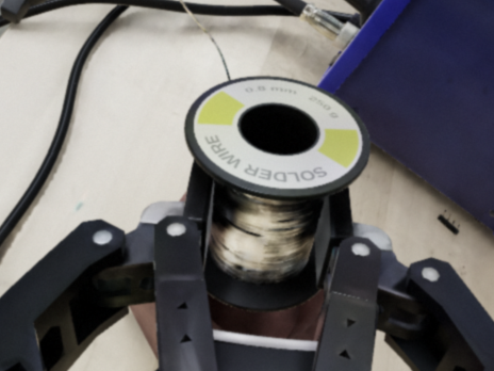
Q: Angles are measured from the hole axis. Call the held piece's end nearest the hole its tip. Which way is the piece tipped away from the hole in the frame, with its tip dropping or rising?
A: dropping
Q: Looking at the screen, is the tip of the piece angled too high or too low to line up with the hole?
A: Too low
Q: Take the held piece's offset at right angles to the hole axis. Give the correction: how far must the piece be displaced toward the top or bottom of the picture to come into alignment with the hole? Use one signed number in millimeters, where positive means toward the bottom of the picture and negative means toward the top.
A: +4 mm
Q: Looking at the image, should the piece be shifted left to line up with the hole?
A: No
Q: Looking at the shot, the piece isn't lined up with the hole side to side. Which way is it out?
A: Left
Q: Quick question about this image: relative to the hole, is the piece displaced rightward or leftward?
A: It's displaced leftward.
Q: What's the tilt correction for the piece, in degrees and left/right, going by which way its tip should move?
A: 14° left
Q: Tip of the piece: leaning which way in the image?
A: Right
